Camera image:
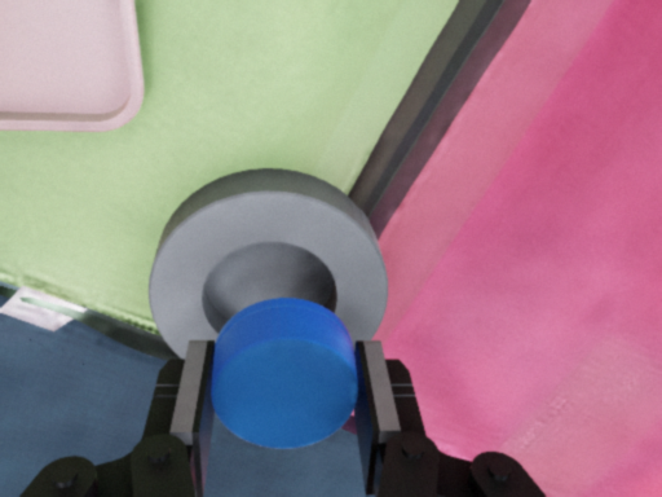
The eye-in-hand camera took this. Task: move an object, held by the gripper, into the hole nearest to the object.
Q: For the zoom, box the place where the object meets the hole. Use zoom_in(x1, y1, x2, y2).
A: zoom_in(140, 167, 470, 497)
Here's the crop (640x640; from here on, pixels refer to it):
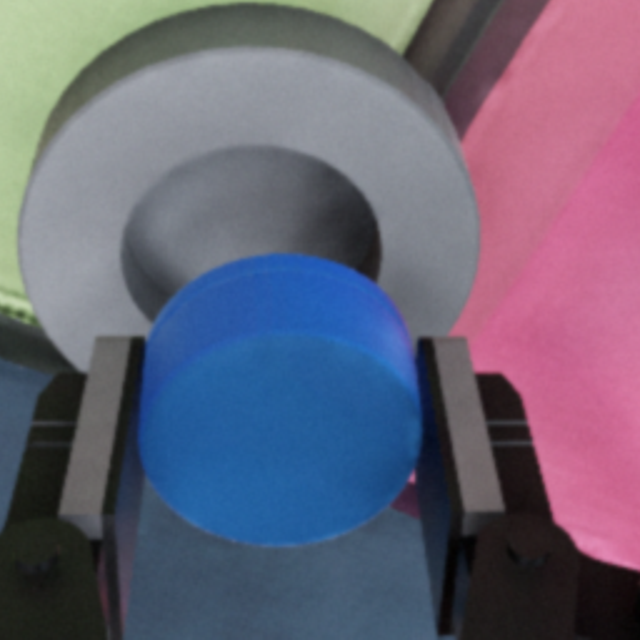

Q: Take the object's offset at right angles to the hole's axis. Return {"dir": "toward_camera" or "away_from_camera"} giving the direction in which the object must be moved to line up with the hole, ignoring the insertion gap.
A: {"dir": "toward_camera"}

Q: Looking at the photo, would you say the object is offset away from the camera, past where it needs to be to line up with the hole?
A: Yes

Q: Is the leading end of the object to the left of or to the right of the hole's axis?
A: Right

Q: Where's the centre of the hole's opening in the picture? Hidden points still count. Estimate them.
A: (252, 258)

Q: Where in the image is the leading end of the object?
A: (280, 361)

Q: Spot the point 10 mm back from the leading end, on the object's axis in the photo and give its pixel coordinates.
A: (281, 405)

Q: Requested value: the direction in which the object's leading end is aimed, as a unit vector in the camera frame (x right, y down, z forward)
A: [-0.08, -0.50, 0.86]

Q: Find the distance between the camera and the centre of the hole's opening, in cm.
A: 21.2 cm

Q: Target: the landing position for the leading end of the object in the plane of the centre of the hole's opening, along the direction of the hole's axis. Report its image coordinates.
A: (276, 267)

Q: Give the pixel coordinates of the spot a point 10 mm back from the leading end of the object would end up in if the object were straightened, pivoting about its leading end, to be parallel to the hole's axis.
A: (281, 405)

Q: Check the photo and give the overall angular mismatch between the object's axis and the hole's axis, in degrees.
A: 0
